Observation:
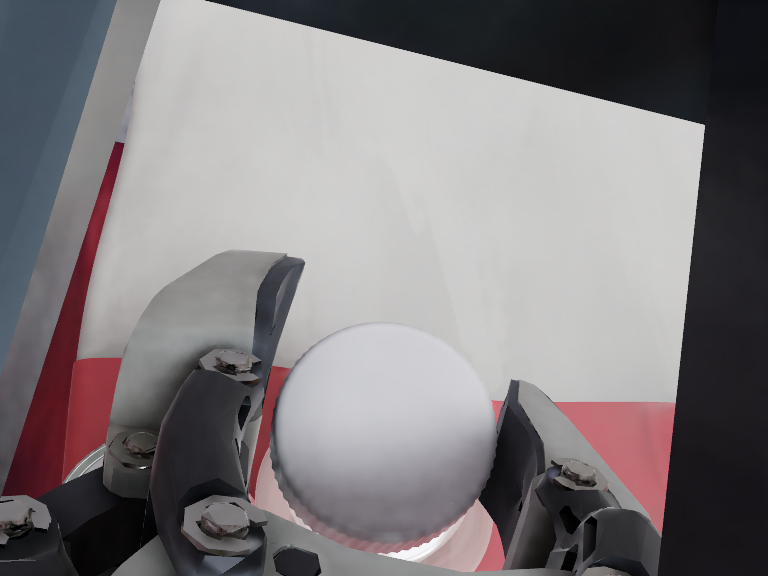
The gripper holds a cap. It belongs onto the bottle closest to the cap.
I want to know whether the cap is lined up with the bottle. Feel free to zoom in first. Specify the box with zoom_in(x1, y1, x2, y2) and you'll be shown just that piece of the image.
zoom_in(160, 216, 520, 576)
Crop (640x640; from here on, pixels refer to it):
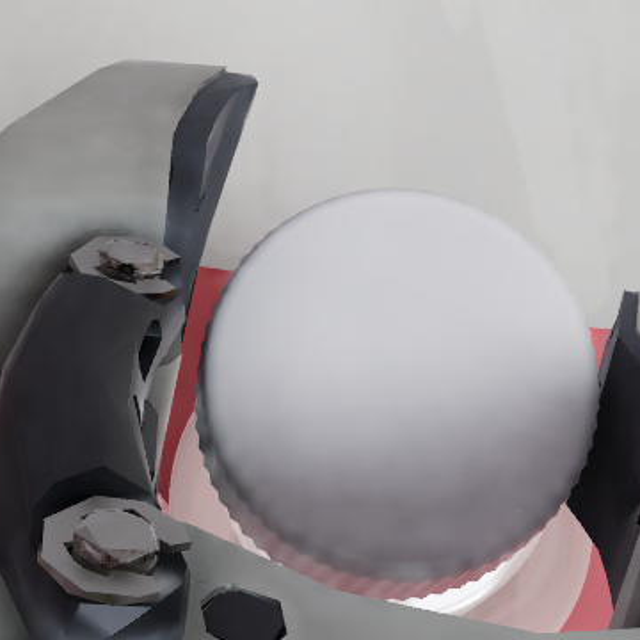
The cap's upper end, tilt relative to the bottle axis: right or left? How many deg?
6° right
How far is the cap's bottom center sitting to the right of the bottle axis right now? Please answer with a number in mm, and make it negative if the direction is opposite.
-0.8
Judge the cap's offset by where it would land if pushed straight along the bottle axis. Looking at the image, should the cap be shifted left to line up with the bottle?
No
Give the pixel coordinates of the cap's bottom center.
[388, 401]
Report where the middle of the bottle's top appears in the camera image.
[390, 444]
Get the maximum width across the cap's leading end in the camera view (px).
387
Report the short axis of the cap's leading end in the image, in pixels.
375
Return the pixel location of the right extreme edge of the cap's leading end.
[576, 407]
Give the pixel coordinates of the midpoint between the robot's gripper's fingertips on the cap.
[405, 283]
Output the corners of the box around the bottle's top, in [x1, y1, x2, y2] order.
[223, 283, 555, 617]
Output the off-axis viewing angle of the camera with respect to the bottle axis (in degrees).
10
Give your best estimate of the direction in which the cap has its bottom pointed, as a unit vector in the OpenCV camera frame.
[-0.13, 0.39, 0.91]
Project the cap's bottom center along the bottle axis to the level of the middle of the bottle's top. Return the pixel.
[383, 443]
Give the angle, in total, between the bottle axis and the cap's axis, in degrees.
6
